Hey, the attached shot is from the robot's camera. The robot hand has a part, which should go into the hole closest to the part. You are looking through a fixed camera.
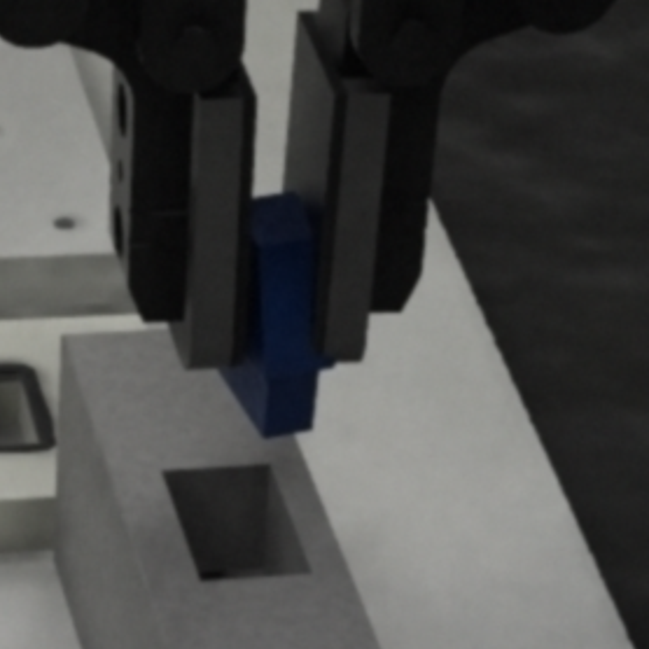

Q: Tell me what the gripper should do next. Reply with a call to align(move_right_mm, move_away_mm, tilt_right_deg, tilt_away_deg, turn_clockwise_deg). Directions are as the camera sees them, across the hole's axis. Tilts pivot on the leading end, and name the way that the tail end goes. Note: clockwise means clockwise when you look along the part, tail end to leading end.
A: align(-1.9, -10.1, -2, 6, 11)

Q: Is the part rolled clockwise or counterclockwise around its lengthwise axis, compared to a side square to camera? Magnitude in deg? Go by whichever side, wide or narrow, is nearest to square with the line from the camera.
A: Counterclockwise, 26 deg

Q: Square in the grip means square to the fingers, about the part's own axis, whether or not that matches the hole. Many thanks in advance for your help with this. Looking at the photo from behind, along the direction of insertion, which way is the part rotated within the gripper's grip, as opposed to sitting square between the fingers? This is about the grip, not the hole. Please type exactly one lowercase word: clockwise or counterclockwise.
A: counterclockwise

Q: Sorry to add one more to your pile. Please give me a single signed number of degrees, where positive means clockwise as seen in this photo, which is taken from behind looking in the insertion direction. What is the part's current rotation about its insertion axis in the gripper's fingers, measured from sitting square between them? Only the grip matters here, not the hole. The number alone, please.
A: -12

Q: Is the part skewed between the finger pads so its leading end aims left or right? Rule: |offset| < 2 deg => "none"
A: none

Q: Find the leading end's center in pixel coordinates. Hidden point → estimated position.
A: (259,391)

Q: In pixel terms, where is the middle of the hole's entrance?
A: (235,521)

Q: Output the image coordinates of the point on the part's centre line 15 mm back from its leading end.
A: (269,290)

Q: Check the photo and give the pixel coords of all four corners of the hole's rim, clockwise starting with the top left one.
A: (161,470), (269,463), (312,573), (200,581)

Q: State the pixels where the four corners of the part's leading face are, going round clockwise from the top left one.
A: (206,353), (255,344), (313,430), (263,440)

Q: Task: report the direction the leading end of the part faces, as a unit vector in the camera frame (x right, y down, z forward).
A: [-0.10, 0.76, 0.64]

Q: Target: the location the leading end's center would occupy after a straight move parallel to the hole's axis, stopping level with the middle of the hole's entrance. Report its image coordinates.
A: (253,478)

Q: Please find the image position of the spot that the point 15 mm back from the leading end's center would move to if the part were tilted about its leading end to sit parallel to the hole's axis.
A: (265,283)

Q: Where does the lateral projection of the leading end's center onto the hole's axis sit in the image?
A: (240,433)
